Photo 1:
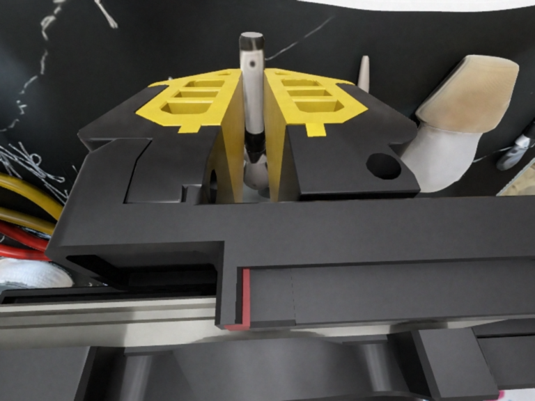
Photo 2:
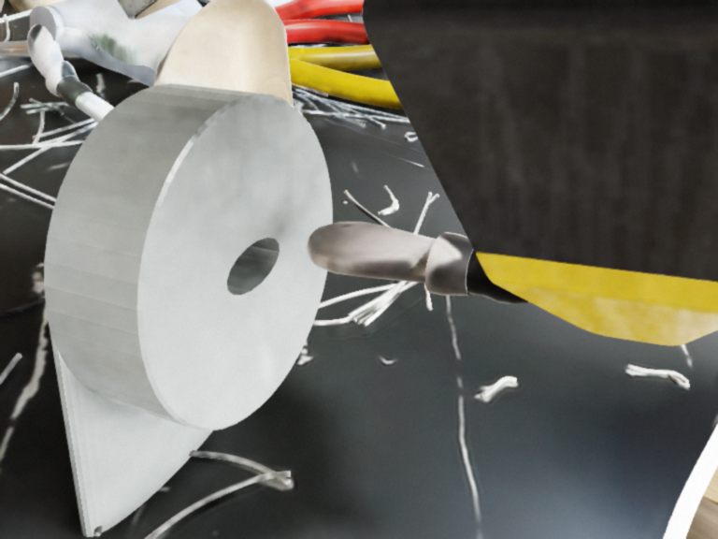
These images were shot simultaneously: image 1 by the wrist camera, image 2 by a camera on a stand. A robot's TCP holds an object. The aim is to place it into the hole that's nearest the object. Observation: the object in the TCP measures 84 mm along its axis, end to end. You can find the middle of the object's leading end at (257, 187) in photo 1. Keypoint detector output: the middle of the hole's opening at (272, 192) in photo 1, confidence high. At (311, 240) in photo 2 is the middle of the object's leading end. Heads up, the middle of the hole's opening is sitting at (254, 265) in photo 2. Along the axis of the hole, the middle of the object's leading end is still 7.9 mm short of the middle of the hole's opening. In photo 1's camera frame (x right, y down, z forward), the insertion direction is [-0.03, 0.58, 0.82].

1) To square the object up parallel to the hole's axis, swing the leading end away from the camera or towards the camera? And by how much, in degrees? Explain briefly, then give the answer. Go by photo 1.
If it were straight, the object would be seen about 38° from end-on
It's seen about 37° from end-on
Its rear end leans 38 - 37 = 1° towards the camera, so its leading end points away from the camera
Answer: Towards, 1°
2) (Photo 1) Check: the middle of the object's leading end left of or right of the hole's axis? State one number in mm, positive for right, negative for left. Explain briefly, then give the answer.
Leading end at (257, 187), hole at (272, 192)
Gap along the axis ≈ 7.9 mm
Pushed straight in, it lands at (257, 195)
Its miss has a component of 14.8 px left
Scale that way ≈ 1.57 px/mm
Offset = 14.8 / 1.57 = 9.4 mm
Answer: -9.4
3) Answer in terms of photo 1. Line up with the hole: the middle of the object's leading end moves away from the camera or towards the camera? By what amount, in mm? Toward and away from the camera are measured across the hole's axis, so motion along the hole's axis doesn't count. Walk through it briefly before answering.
Photo 1: leading end at (257, 187), hole at (272, 192)
Photo 2: leading end at (311, 240), hole at (254, 265)
Let g be the gap along the axis, d the offset away from photo 1's camera, and s the offset to the right in photo 1
s ≈ -9.4 mm
In photo 1 it looks 2.3 mm out along the axis: 0.6 g + 0.8 d + 0.04 s = 2.3
In photo 2 it looks 10.1 mm out along the axis: 0.85 g + 0.29 d - 0.43 s = 10.1
Solving: g = 8.0 mm, d = -2.7 mm
Answer: Away, 2.7 mm
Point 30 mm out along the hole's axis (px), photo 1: (274, 159)
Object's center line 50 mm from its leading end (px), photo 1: (255, 119)
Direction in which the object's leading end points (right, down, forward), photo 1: [-0.02, 0.56, 0.83]
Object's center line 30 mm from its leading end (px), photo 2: (452, 265)
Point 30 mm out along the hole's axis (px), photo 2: (392, 296)
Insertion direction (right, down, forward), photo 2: [-0.89, -0.19, 0.41]
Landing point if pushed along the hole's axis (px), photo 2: (278, 233)
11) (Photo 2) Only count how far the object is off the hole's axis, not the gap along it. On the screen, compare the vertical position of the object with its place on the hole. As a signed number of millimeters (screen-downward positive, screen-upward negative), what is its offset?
-7.3 mm
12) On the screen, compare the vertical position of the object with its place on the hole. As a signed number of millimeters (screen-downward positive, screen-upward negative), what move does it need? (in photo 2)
+7.3 mm
